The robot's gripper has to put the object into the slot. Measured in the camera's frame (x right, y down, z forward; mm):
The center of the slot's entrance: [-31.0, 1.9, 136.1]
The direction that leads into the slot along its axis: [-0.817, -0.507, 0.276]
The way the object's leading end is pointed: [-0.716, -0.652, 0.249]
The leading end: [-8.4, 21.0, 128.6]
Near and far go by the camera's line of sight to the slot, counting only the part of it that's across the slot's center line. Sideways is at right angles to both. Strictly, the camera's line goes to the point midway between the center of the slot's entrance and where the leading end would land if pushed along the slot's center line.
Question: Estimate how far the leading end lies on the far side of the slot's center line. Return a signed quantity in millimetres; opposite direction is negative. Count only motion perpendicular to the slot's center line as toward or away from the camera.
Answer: +1.6

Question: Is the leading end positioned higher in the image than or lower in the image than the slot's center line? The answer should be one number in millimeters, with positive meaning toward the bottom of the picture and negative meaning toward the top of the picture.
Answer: +4.1

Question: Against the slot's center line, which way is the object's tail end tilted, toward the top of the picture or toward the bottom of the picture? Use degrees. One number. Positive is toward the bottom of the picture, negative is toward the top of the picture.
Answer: +9.8
